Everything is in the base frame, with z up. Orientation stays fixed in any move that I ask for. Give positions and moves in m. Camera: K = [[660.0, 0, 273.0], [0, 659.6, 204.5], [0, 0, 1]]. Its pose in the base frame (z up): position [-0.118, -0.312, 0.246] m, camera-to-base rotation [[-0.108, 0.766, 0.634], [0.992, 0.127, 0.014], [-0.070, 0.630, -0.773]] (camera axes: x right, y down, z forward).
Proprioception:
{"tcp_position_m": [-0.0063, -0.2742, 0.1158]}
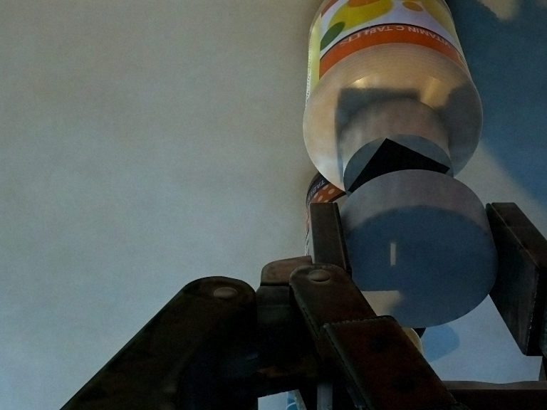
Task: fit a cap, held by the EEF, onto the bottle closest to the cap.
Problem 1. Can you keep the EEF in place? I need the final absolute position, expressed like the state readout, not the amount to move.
[-0.0063, -0.2742, 0.1158]
